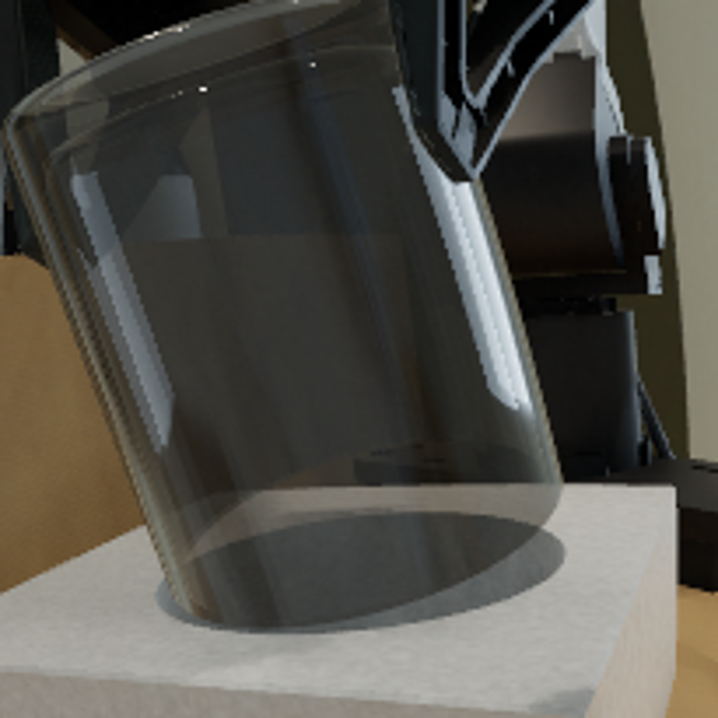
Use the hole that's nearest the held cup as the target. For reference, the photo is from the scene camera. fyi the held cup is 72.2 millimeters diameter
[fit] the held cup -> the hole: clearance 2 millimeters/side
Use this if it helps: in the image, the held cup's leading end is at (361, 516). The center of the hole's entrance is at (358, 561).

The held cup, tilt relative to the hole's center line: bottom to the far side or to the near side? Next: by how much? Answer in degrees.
Far side, 10 degrees
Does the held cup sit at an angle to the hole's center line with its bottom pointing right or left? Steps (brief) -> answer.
Bottom at (361, 516)
50 mm back along its center line: (273, 247)
If it were straight, that would be at (323, 235)
The difference has a component of 50.0 px left
At about 6.11 px/mm, that's 50.0 / 6.11 = 8.2 mm
Its top leans asin(8.2 / 50) = 9° that way, so its bottom points right
Answer: Right
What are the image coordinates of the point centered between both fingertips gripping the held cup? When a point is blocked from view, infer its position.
(225, 196)
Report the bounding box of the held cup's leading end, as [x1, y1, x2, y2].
[170, 435, 562, 629]
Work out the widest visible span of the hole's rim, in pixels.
413 px
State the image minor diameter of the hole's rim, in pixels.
114 px
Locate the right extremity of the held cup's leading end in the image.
(556, 466)
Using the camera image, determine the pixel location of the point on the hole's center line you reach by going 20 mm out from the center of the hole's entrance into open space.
(345, 455)
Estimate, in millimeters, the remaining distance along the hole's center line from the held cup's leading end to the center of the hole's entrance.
9.4 mm
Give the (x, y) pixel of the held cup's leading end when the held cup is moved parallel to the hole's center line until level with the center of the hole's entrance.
(367, 567)
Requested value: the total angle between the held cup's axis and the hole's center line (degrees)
14 degrees
